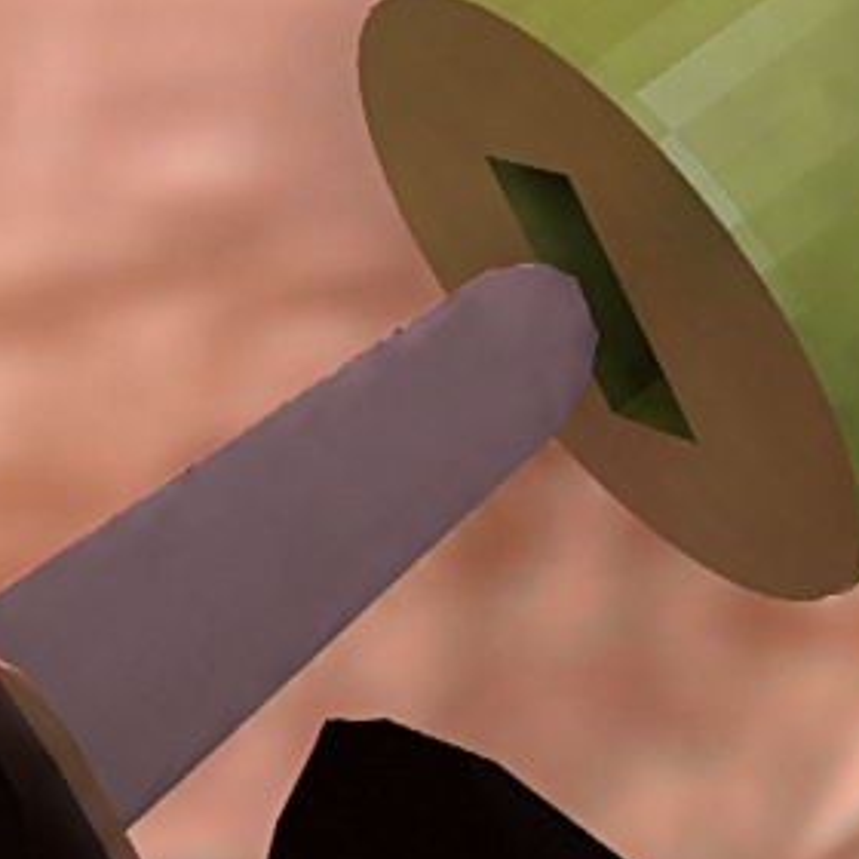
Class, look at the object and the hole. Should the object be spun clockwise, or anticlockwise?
clockwise
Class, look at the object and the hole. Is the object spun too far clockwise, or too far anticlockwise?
anticlockwise
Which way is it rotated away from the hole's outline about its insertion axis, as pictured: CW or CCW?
CCW
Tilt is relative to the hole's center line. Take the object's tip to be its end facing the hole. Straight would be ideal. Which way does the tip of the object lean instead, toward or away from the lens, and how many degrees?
Away from the lens, 6.8°
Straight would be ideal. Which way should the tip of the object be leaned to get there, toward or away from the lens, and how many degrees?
Toward the lens, 6.8°
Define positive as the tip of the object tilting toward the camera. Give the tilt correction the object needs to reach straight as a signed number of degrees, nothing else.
6.8
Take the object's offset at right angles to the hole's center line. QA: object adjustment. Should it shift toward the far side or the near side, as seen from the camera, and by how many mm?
Far side, 5.3 mm
